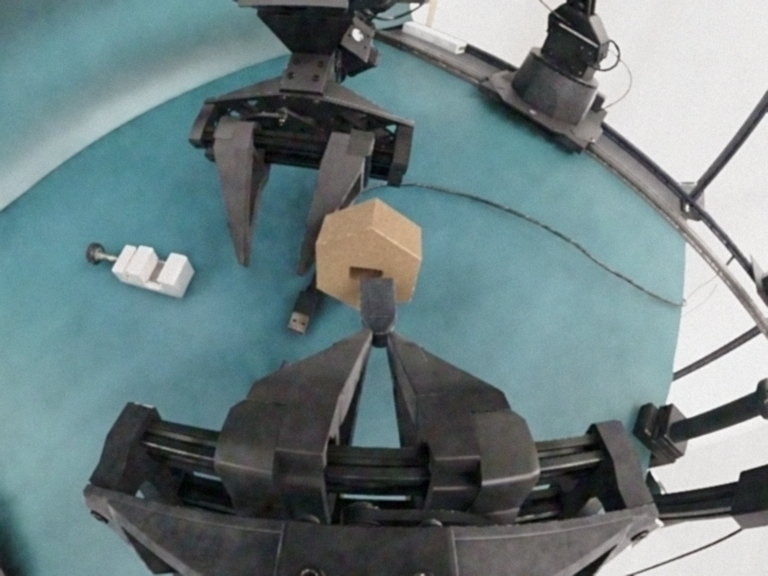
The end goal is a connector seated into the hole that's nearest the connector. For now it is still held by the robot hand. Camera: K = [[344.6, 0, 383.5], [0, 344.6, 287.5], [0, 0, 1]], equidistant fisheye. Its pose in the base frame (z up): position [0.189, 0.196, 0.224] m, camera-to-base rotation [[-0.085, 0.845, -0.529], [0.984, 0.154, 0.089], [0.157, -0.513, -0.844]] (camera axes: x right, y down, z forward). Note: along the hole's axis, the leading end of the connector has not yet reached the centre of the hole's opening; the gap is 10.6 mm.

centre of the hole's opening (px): (365, 274)
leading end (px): (376, 282)
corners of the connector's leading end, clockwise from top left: (359, 277), (394, 277), (392, 286), (359, 287)
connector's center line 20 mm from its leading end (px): (378, 317)
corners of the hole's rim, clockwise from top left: (349, 265), (383, 270), (381, 283), (348, 279)
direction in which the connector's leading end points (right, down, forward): [-0.06, -0.85, 0.53]
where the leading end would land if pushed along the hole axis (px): (377, 268)

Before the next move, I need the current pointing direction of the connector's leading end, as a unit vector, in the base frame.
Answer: [-0.99, -0.14, -0.02]

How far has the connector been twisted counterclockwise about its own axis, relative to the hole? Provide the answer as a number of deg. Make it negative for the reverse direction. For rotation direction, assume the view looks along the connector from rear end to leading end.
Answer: 2

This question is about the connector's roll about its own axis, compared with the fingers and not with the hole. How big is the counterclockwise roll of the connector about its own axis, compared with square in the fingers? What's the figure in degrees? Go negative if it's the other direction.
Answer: -3

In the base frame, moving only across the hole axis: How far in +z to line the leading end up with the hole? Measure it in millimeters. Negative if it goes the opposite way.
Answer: -6

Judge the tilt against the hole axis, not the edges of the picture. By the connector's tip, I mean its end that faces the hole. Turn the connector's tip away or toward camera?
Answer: away

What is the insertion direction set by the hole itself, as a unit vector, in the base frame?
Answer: [-0.98, 0.02, -0.22]

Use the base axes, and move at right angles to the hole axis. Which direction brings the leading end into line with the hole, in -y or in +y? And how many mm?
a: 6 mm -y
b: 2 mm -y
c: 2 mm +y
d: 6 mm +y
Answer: a

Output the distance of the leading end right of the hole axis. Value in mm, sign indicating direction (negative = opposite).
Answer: 6

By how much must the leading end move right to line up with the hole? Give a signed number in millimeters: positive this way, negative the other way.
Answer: -6

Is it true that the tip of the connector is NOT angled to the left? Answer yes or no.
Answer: no

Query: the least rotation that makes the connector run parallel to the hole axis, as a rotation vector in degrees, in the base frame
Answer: [2, -11, -9]

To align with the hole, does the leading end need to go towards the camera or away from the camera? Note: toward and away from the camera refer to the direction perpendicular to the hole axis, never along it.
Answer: away

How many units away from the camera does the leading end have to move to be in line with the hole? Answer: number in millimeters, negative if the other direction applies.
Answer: 6
